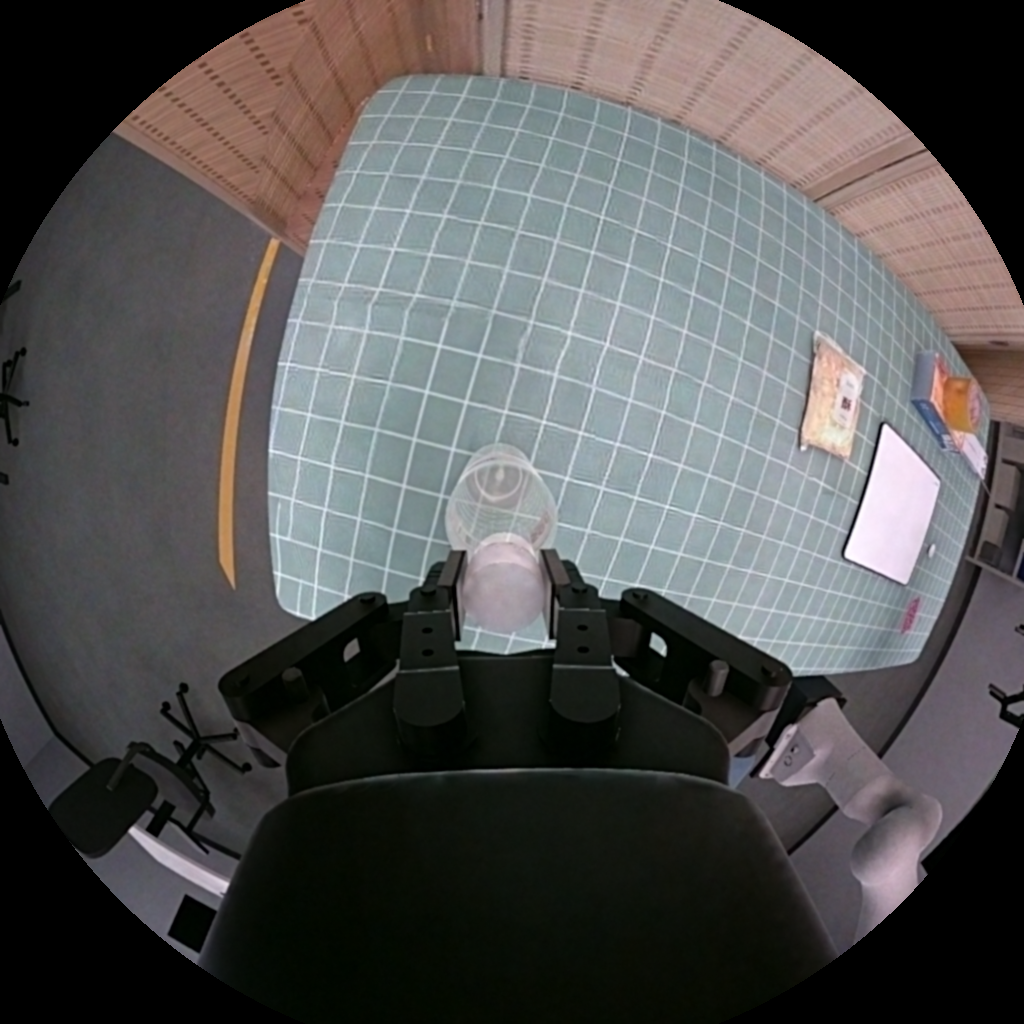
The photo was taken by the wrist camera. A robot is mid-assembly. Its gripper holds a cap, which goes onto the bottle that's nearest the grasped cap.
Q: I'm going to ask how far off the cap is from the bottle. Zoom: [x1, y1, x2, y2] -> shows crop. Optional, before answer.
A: [450, 500, 580, 630]
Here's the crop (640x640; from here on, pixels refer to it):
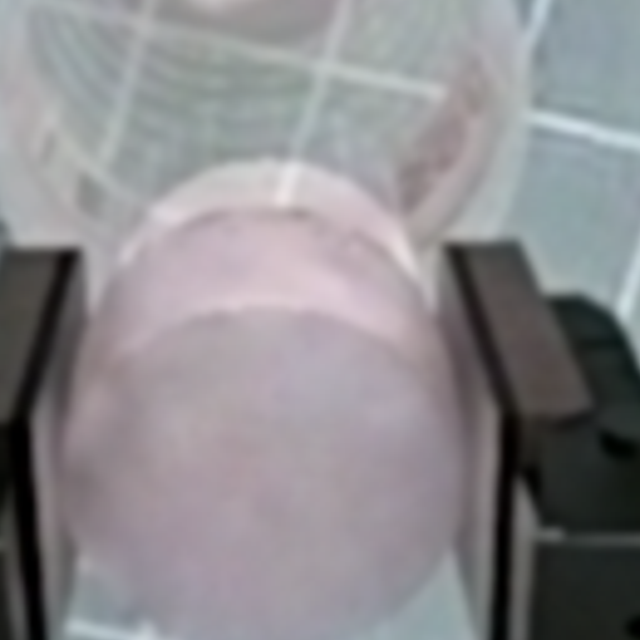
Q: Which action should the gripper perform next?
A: Shift the cap 0.8 mm right and 4.9 mm towards the camera. Then guide it straight on.
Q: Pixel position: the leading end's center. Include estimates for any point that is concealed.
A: [262, 374]
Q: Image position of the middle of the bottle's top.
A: [267, 304]
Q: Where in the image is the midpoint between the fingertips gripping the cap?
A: [263, 379]
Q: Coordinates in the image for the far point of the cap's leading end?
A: [272, 532]
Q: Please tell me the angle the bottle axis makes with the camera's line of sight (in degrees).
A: 22.6°
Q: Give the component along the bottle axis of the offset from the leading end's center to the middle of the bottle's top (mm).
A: 3.7 mm
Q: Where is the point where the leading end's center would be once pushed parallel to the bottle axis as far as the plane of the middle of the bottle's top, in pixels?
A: [261, 356]
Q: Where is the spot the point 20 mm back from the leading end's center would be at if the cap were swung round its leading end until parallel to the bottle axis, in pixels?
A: [268, 485]
